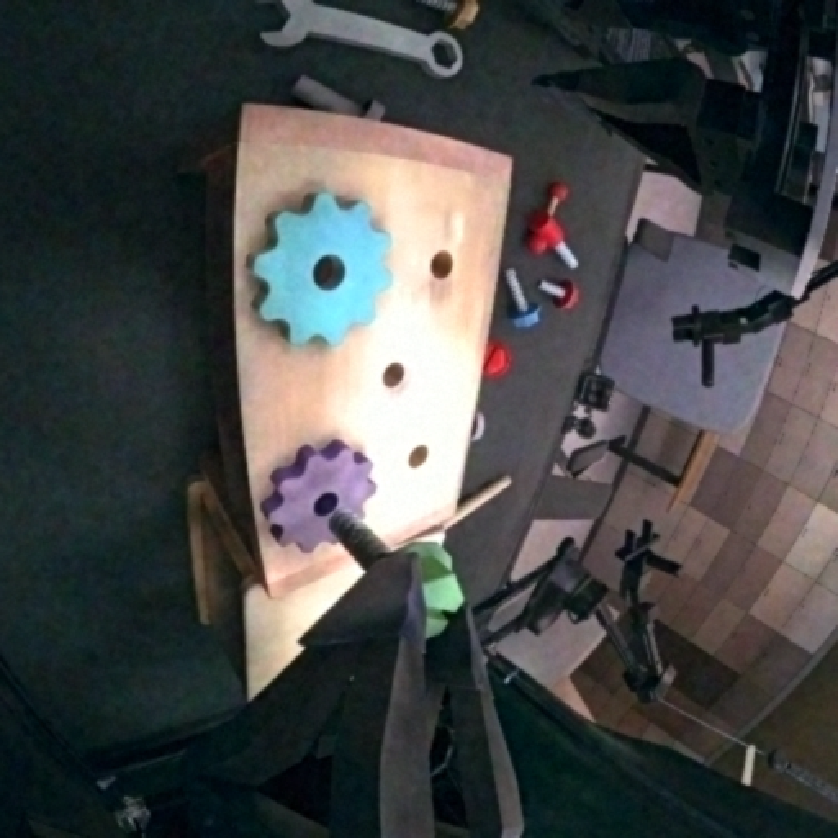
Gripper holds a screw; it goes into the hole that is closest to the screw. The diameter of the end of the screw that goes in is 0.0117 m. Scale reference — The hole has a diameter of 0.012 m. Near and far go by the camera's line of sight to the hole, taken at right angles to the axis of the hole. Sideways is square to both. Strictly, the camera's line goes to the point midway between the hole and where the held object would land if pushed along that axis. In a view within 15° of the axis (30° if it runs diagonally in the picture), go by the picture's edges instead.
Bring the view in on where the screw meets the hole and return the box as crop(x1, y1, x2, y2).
crop(260, 470, 430, 640)
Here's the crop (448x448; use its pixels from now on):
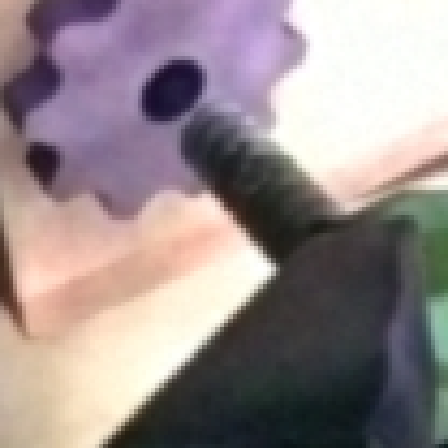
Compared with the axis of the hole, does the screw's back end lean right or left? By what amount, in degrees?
0°
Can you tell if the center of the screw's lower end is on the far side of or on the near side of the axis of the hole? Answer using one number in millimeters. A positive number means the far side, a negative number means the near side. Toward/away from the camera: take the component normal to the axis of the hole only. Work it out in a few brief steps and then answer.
Leading end at [210, 129], hole at [173, 91]
Gap along the axis ≈ 16.7 mm
Pushed straight in, it lands at [155, 68]
Its miss has a component of 29.3 px to the near side
Scale that way ≈ 4.35 px/mm
Offset = 29.3 / 4.35 = 6.7 mm
Final answer: -6.7
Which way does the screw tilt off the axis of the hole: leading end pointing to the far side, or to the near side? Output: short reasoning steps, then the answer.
If it were straight, the screw would be seen about 50° from end-on
It's seen about 39° from end-on
Its back end leans 50 - 39 = 11° to the near side, so its leading end points to the far side
Final answer: Far side
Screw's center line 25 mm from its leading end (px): [293, 218]
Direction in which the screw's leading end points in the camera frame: [-0.57, -0.29, 0.77]
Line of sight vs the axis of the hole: 47°
